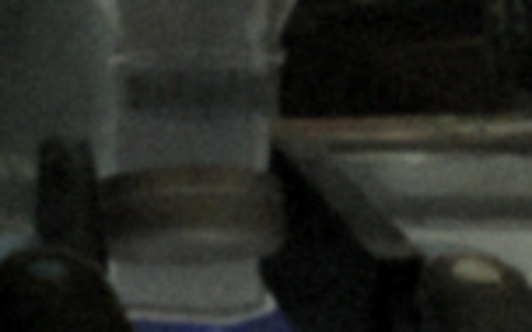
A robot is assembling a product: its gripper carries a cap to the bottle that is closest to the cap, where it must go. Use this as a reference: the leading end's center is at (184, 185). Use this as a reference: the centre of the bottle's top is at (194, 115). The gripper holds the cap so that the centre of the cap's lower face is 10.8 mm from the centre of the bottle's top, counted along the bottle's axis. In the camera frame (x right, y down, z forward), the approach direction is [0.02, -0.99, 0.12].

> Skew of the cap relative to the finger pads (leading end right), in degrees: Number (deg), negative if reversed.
-1
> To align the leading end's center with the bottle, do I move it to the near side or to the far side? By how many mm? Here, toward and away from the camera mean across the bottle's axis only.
Unclear from this view: probably between 3.0 mm to the far side and 25.0 mm to the far side. A closer look or another angle would help.
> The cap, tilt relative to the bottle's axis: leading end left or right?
Left
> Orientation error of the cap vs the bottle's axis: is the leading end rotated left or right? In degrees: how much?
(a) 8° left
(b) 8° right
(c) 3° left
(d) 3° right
c
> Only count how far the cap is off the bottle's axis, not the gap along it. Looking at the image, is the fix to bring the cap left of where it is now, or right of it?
The fix is to bring it right.
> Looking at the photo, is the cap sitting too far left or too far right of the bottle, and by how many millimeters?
Too far left, 1.6 mm
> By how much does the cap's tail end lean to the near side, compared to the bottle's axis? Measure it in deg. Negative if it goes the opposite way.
9
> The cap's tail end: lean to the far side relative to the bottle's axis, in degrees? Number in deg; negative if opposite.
-9
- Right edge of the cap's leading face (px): (281, 181)
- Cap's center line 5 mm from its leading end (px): (186, 221)
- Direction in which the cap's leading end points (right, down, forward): [-0.01, -0.96, 0.29]
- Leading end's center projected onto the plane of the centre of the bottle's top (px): (183, 108)
